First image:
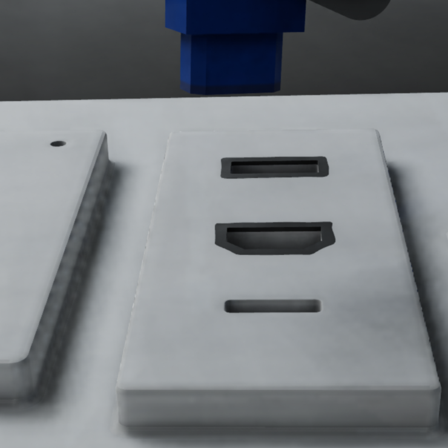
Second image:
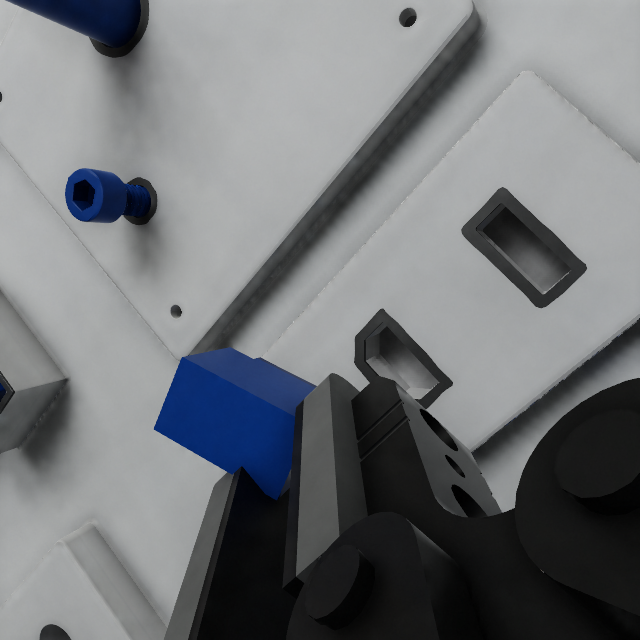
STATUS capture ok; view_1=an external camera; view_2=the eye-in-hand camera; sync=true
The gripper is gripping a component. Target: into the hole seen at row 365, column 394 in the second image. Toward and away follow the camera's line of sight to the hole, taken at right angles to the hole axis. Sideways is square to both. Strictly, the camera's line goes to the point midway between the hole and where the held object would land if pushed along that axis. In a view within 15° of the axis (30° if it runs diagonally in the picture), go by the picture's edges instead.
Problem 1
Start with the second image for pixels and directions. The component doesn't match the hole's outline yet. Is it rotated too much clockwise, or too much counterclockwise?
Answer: It's rotated too much counterclockwise.
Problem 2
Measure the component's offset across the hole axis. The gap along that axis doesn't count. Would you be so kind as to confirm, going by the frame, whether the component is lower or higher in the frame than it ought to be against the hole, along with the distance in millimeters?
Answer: Higher, 5.4 mm
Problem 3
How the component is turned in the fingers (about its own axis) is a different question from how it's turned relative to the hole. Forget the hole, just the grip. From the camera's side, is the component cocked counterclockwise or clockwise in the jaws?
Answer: counterclockwise
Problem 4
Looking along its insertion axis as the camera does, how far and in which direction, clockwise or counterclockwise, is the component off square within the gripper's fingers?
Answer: It's 22° counterclockwise off square in the fingers.
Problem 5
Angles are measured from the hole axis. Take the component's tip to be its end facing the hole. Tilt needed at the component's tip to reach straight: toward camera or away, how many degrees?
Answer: Toward, 9°
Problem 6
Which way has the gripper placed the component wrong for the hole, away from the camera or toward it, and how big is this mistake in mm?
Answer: Away from the camera, 8.9 mm.
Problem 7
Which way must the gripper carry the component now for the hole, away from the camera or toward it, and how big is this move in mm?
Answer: Toward the camera, 8.9 mm.
